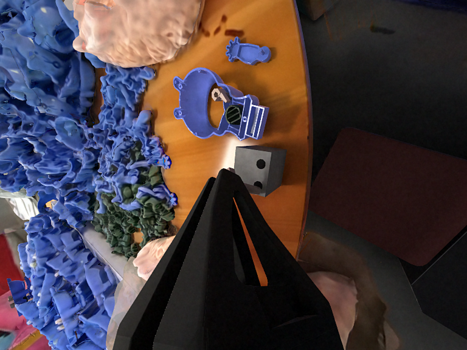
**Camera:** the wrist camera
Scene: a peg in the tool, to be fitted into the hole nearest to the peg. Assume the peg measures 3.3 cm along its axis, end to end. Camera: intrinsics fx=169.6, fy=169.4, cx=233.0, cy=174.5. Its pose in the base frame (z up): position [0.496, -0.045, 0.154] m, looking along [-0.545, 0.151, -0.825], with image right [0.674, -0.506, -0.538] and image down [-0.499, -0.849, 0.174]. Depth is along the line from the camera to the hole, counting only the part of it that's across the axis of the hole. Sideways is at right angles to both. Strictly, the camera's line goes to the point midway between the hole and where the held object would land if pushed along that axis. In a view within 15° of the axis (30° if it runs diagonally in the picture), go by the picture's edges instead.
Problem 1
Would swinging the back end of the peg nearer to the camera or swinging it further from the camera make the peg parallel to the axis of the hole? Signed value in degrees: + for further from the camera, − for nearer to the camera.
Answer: -1
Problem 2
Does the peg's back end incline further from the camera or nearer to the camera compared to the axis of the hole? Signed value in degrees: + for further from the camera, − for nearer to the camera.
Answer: 1
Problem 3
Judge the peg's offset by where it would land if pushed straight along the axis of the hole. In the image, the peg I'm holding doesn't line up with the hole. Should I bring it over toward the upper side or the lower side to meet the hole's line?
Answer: upper
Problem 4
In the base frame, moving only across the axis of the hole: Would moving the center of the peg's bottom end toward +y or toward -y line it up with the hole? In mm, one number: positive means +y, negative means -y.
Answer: 3
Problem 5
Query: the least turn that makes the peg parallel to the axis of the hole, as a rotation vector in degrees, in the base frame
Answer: [26, 0, 0]
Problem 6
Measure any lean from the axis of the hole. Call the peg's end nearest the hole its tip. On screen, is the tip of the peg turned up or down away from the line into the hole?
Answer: down
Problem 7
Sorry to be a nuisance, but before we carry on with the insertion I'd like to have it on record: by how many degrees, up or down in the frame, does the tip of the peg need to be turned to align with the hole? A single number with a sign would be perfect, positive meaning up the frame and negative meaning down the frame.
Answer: +26°
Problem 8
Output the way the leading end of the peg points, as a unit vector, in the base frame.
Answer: [0.00, -0.43, -0.90]
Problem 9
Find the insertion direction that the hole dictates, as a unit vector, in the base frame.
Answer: [0.00, 0.00, -1.00]
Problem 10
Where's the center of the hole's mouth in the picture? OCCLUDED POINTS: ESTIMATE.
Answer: (258, 185)
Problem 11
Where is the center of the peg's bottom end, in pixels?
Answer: (257, 190)
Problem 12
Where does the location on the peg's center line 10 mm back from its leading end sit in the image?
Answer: (249, 188)
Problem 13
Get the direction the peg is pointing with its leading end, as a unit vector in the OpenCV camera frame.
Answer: [0.70, 0.21, 0.68]
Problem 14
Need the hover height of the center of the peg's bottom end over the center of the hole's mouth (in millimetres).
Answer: 3 mm
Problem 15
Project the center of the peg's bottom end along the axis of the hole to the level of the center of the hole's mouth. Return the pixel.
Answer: (259, 189)
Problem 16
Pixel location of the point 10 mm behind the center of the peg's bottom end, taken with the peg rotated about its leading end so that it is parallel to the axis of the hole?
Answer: (251, 194)
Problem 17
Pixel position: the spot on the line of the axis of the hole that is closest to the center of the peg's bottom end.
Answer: (256, 186)
